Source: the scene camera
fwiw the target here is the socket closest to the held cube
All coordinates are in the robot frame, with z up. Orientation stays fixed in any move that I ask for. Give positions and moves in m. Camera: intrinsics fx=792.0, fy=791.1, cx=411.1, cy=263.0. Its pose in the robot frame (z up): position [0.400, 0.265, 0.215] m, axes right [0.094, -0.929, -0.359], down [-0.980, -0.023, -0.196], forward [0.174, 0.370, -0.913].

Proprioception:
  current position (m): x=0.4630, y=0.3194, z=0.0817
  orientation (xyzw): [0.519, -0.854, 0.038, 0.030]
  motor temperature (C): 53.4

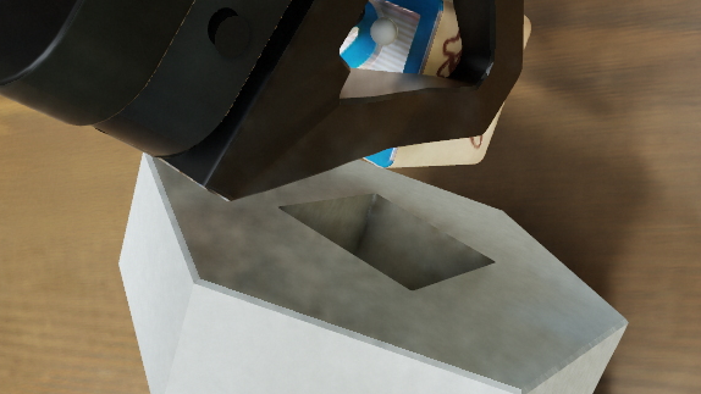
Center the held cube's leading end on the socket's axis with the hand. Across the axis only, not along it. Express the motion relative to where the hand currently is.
x=-0.0069, y=-0.0099, z=0.0037

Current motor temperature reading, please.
53.4 C
